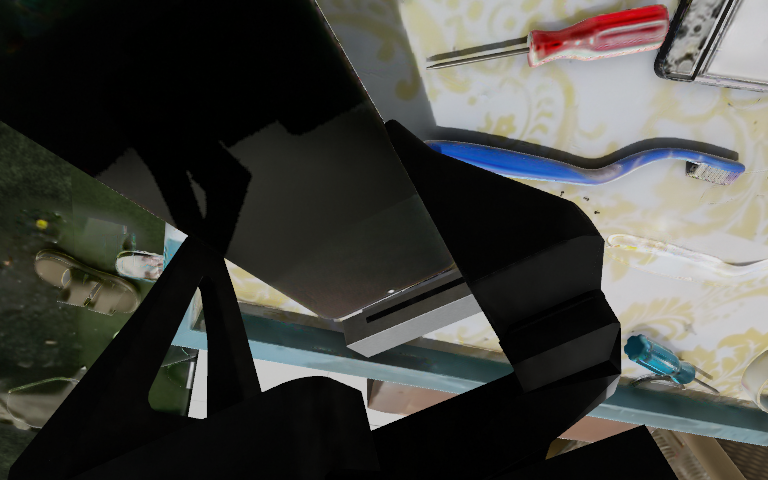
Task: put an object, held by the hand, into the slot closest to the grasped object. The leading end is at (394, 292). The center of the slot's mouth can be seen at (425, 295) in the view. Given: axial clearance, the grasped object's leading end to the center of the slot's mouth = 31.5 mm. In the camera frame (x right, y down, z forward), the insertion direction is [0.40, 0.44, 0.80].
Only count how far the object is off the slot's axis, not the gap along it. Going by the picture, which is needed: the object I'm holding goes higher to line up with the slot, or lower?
higher

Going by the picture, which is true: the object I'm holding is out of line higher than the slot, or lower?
lower

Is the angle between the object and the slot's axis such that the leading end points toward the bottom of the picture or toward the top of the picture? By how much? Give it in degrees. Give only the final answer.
1° down

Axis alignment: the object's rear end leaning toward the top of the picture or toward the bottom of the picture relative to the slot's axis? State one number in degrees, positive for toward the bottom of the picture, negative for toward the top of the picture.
-1

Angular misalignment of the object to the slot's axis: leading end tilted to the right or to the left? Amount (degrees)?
0°

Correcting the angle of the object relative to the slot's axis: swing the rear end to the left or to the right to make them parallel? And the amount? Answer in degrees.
0°

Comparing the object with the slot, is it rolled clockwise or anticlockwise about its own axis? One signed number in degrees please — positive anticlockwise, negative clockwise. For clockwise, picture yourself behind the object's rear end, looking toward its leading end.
2

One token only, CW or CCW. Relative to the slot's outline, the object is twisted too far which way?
CCW

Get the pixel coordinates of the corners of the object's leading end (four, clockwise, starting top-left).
(339, 316), (450, 264), (452, 268), (340, 319)

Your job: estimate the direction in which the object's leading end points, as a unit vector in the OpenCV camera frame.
[0.39, 0.47, 0.79]

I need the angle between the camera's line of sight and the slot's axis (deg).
27

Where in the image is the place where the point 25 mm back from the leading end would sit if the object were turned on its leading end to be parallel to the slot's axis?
(372, 273)

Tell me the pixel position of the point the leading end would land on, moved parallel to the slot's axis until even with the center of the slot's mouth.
(415, 312)
